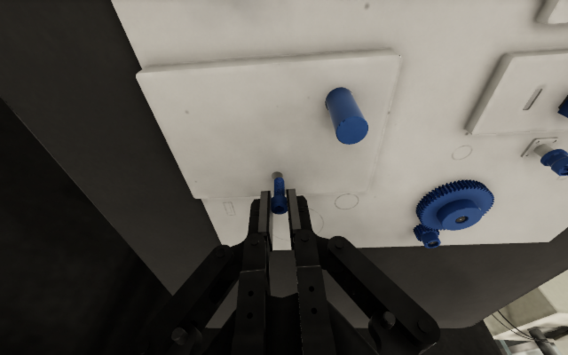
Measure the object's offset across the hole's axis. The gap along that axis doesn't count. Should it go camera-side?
Yes.
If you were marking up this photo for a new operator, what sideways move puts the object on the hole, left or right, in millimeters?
Left, 1.8 mm
